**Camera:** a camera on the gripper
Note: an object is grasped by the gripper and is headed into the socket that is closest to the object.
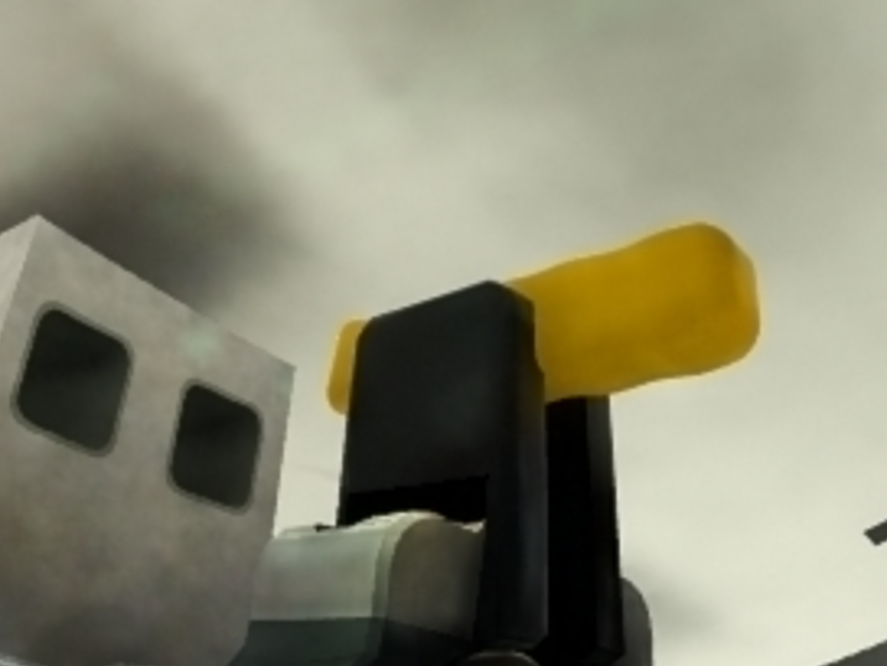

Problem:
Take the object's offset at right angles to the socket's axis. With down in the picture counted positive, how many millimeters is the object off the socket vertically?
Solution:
-5.4 mm

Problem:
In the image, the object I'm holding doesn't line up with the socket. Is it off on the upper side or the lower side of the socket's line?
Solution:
upper

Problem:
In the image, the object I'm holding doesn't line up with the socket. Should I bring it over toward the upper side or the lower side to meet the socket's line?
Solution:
lower

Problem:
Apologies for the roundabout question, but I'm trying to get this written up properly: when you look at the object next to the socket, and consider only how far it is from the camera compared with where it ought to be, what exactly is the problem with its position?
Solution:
It's too far from the camera

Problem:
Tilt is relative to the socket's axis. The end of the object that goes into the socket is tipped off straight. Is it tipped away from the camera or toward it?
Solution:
away

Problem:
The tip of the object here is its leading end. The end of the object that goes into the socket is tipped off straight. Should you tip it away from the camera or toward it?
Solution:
toward

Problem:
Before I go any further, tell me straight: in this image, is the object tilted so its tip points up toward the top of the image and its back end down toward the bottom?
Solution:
Yes

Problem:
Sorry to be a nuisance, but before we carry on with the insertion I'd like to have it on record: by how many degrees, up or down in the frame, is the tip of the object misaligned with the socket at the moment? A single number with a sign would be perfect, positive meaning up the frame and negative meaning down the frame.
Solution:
+2°

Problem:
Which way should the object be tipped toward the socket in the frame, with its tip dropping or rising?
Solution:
dropping
